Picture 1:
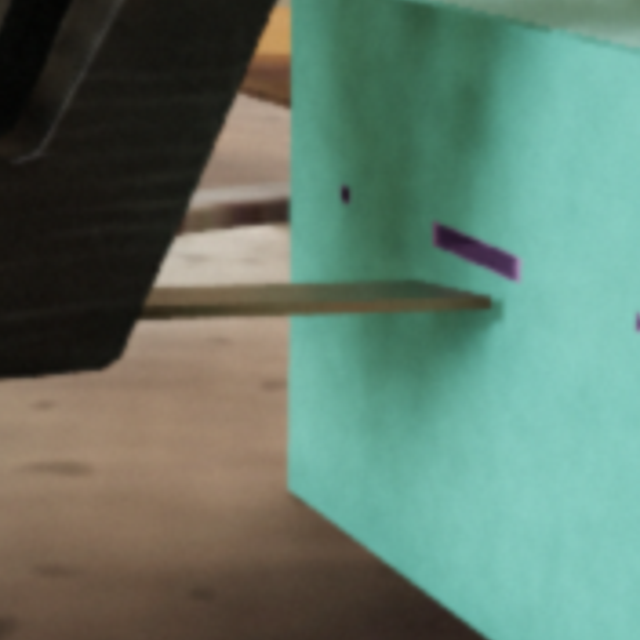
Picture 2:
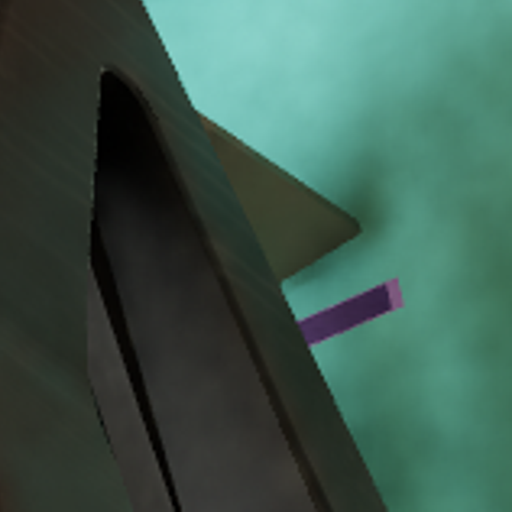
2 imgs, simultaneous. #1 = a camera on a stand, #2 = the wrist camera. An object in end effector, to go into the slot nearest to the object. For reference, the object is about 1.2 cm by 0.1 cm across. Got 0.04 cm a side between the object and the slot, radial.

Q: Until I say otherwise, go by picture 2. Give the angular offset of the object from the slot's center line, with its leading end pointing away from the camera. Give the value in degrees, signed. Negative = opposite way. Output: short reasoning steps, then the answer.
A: If it were straight, the object would be seen about 40° from end-on
It's seen about 39° from end-on
Its tail end leans 40 - 39 = 1° closer to the camera, so its leading end points farther from the camera
Final answer: 1
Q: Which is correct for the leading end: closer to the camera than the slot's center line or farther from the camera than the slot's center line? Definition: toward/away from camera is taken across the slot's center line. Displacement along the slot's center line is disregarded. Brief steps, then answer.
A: Picture 2: leading end at [284, 273], slot at [302, 334]
Picture 1: leading end at [453, 294], slot at [475, 251]
Let g be the gap along the axis, d the offset away from picture 2's camera, and s the offset downward in picture 2
s ≈ -2.5 mm
In picture 2 it looks 3.0 mm out along the axis: 0.63 g + 0.78 d + 0.01 s = 3.0
In picture 1 it looks 2.0 mm out along the axis: 0.87 g - 0.19 d - 0.45 s = 2.0
Solving: g = 1.6 mm, d = 2.6 mm
Final answer: Farther
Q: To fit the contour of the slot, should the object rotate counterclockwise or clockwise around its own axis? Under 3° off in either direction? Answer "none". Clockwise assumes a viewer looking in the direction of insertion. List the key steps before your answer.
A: Across its leading end, its midline runs from [210, 318] to [360, 226]
Matched to the slot, that would run from [207, 308] to [363, 236]
So it's rolled about 7° counterclockwise
Final answer: Clockwise
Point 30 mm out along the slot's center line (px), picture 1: [106, 272]
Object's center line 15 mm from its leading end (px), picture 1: [282, 299]
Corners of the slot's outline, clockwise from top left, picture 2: [216, 358], [386, 283], [392, 309], [220, 384]
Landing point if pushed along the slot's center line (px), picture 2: [297, 282]
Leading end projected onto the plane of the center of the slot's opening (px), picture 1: [470, 293]
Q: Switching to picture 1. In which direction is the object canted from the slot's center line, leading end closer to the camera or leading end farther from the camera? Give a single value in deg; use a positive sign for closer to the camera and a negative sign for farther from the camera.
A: -1
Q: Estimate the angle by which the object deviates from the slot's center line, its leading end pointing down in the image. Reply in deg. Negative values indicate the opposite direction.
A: 2
